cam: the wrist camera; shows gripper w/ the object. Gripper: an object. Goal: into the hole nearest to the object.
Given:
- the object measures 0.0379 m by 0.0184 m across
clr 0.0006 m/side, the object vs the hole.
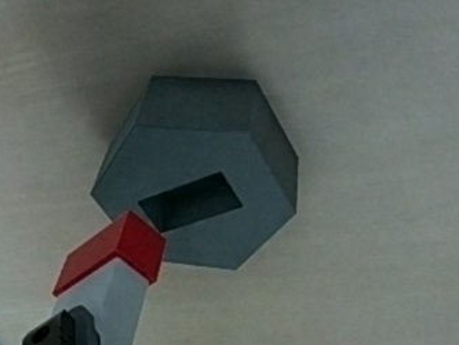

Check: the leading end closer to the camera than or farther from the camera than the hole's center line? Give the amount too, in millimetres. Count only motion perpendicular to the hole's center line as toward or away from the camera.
1.0 mm closer

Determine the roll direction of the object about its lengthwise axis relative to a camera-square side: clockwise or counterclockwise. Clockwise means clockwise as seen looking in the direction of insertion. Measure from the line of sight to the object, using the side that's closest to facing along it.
clockwise

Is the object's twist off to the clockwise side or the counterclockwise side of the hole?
counterclockwise
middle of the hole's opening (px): (188, 204)
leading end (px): (115, 247)
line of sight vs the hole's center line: 41°
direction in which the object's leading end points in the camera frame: [0.25, -0.68, 0.69]

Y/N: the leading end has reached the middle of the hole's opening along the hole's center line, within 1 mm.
no
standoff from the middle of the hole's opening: 34.7 mm
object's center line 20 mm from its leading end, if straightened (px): (102, 287)
